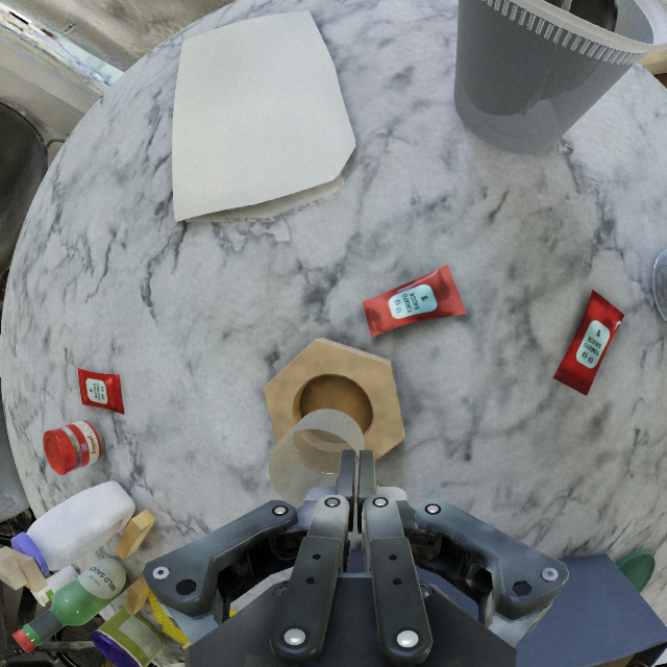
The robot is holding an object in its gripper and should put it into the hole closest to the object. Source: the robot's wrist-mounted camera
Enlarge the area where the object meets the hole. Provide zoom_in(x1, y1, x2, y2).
zoom_in(240, 340, 450, 550)
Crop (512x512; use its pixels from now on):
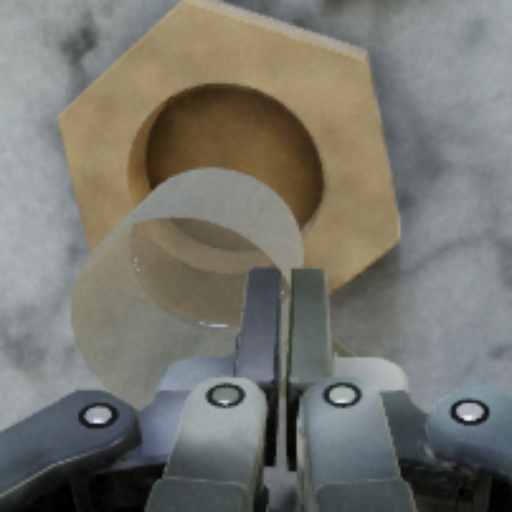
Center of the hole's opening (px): (223, 181)
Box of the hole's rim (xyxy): [127, 83, 322, 273]
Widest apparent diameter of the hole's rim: 199 px
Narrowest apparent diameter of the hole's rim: 186 px
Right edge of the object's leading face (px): (302, 252)
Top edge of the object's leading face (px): (216, 166)
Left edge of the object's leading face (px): (132, 244)
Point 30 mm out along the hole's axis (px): (196, 217)
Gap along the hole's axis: 2.8 mm
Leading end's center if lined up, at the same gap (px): (221, 184)
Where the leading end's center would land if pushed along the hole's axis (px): (218, 245)

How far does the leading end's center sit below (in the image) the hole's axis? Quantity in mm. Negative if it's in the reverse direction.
17.3

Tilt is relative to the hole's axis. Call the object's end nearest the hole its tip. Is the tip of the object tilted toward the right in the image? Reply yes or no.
no

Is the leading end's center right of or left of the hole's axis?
Left

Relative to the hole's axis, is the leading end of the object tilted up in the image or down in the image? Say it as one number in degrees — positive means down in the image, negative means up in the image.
1.2
